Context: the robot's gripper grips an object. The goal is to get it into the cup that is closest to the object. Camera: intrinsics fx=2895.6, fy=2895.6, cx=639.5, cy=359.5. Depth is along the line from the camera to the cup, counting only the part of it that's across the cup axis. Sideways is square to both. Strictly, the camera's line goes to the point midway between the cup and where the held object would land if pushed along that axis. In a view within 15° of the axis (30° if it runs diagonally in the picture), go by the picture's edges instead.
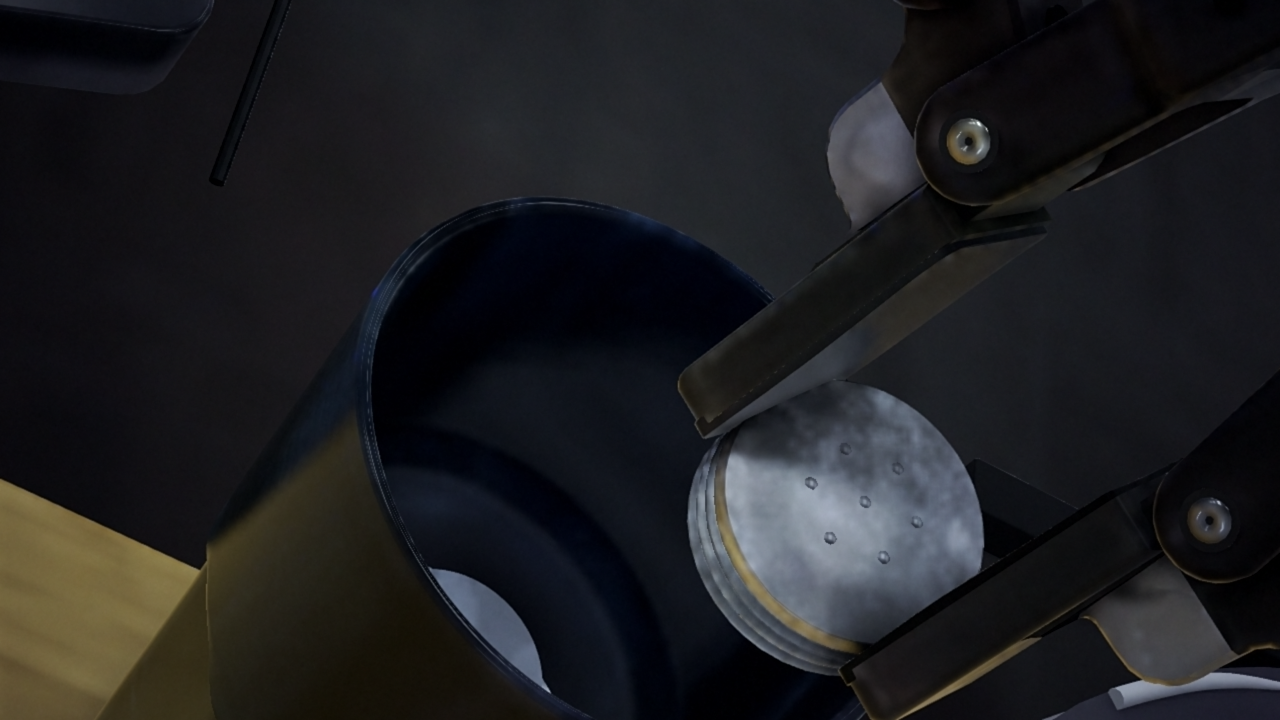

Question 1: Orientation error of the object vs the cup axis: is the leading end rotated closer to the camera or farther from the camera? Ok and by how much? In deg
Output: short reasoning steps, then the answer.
Leading end at (820, 539)
10 mm back along its center line: (861, 503)
If it were straight, that would be at (875, 493)
The difference has a component of 14.7 px closer to the camera
At about 6.41 px/mm, that's 14.7 / 6.41 = 2.3 mm
Its tail end leans asin(2.3 / 10) = 13° that way, so its leading end points farther from the camera
Final answer: Farther, 13°
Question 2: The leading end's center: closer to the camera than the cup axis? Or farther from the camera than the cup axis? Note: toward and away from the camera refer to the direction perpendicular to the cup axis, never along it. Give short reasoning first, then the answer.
Leading end at (820, 539), cup at (648, 466)
Gap along the axis ≈ 30.7 mm
Pushed straight in, it lands at (666, 667)
Its miss has a component of 119.1 px closer to the camera
Scale that way ≈ 6.16 px/mm
Offset = 119.1 / 6.16 = 19.3 mm
Final answer: Closer
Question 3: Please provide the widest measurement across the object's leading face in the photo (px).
288 px
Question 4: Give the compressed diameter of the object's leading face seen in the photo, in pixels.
238 px
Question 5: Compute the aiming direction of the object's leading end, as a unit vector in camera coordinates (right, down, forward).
[-0.37, 0.42, 0.83]
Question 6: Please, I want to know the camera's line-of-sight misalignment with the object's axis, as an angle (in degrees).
34°
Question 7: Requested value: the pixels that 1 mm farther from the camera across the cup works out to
5.9
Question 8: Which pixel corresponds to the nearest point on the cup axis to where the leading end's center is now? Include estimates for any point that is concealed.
(794, 331)
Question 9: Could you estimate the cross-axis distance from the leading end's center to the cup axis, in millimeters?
27.0 mm
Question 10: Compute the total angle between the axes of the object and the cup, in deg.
13°
